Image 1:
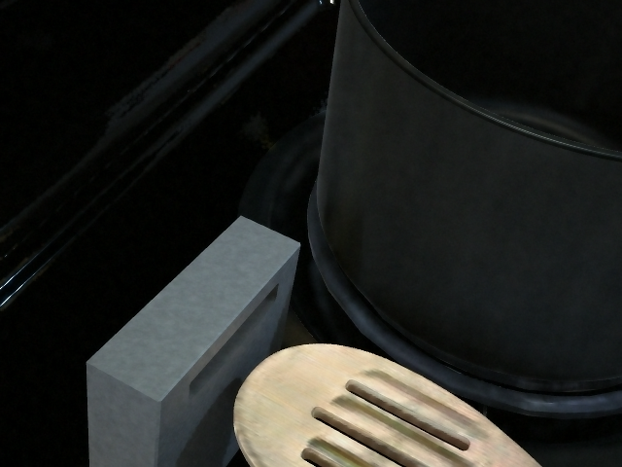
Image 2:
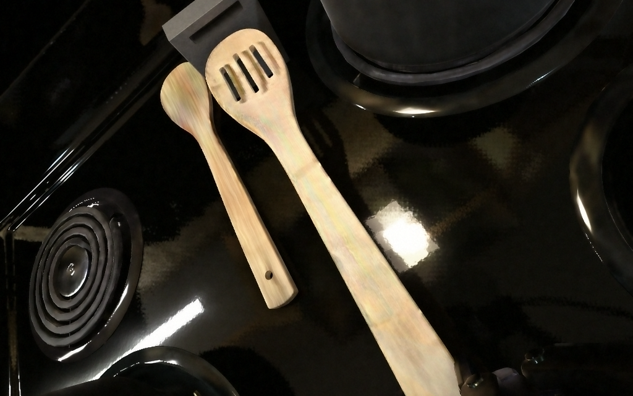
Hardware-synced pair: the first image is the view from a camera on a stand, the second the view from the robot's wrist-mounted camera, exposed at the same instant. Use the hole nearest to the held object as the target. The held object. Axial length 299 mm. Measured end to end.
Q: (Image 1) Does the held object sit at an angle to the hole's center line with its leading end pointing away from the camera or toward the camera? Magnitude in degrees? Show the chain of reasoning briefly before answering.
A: If it were straight, the held object would be seen about 75° from end-on
It's seen about 74° from end-on
Its tail end leans 75 - 74 = 1° toward the camera, so its leading end points away from the camera
Answer: away, 1°
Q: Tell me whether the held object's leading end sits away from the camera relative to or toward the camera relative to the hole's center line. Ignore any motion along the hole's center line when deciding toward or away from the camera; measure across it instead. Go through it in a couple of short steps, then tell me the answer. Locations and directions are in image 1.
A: Image 1: leading end at x=248, y=379, hole at x=236, y=340
Image 2: leading end at x=227, y=40, hole at x=217, y=24
Let g be the gap along the axis, d the offset away from image 1's camera, and s the offset downward in image 1
s ≈ 8.0 mm
In image 1 it looks 8.1 mm out along the axis: 0.96 g + 0.29 d - 0.01 s = 8.1
In image 2 it looks -0.2 mm across the axis (right is positive): 0.69 d - 0.72 s = -0.2
Solving: g = 6.1 mm, d = 8.1 mm
Answer: away
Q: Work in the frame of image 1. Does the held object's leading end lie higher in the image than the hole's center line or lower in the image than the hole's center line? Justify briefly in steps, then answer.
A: Leading end at x=248, y=379, hole at x=236, y=340
Gap along the axis ≈ 6.1 mm
Pushed straight in, it lands at x=230, y=370
Its miss has a component of 28.7 px down in the image
Scale that way ≈ 3.6 px/mm
Offset = 28.7 / 3.6 = 8.0 mm
Answer: lower
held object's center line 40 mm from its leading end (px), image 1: x=374, y=445
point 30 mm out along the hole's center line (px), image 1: x=331, y=389
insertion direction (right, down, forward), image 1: [-0.88, -0.40, 0.27]
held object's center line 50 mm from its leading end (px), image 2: x=249, y=78
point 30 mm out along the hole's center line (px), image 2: x=230, y=45
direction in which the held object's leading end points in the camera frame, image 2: [-0.45, -0.77, 0.45]
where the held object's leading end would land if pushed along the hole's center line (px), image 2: x=224, y=36
